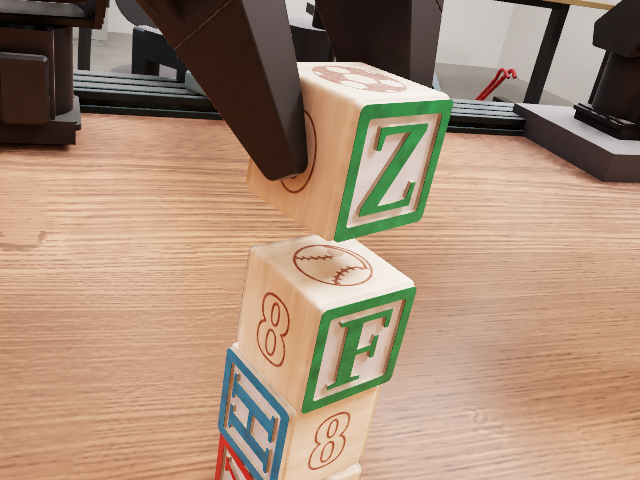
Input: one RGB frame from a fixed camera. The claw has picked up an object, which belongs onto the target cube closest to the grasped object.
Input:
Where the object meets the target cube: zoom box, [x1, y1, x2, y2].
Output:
[220, 50, 580, 410]
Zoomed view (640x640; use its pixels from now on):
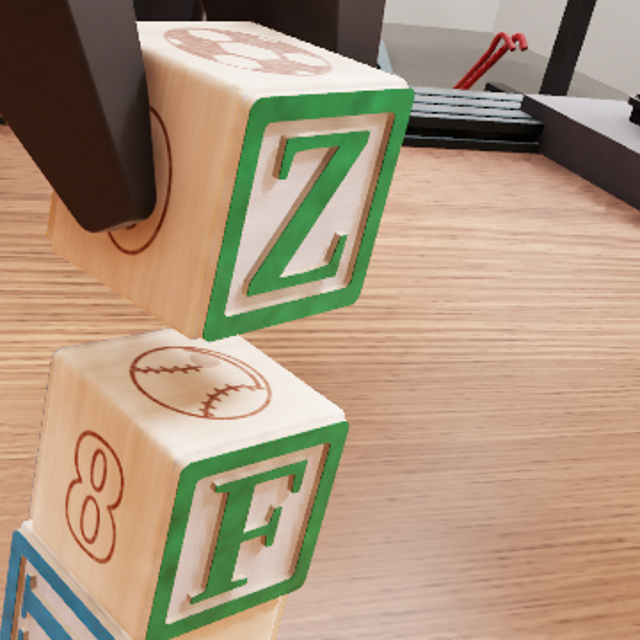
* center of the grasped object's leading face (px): [201, 277]
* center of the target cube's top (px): [201, 380]
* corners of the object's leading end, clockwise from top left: [42, 248], [204, 221], [359, 306], [197, 349]
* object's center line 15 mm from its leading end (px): [224, 167]
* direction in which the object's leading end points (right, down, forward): [-0.18, 0.88, 0.44]
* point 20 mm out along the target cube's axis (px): [228, 242]
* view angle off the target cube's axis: 62°
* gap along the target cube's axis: 0.0140 m
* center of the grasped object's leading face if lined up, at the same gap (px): [220, 286]
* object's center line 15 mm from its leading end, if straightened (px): [222, 167]
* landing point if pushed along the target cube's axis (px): [184, 370]
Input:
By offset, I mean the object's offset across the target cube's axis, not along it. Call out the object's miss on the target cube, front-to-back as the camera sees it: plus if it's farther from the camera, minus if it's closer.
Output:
+1.7 mm
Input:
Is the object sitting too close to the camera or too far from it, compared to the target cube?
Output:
Too far
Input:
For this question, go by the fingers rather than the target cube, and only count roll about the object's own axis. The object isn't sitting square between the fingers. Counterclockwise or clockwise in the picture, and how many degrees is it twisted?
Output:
Counterclockwise, 5°
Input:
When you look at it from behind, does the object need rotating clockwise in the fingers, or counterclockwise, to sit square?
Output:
clockwise
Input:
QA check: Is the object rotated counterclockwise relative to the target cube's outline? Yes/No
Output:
Yes
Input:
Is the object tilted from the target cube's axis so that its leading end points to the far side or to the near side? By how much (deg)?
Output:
near side, 1°
